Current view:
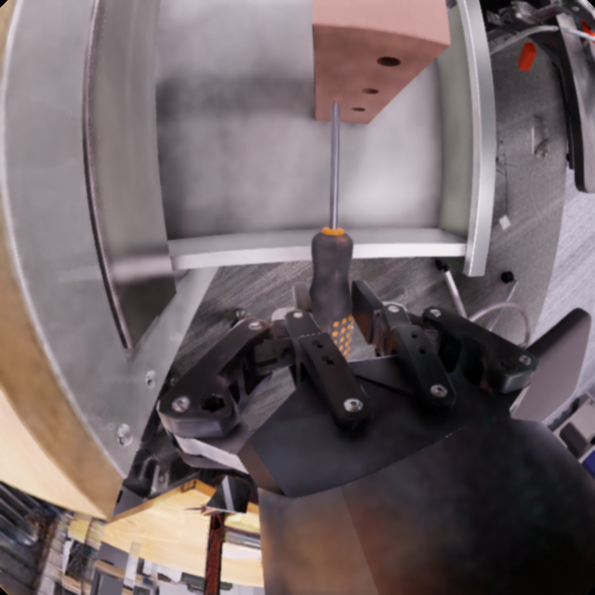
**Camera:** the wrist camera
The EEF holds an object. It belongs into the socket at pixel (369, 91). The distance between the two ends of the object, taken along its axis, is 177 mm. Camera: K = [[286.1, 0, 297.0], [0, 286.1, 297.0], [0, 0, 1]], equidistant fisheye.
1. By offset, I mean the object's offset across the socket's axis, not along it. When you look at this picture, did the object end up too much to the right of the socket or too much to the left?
left
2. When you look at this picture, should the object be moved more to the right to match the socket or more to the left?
right
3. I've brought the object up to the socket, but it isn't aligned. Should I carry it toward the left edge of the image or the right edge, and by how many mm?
The right edge, 18 mm
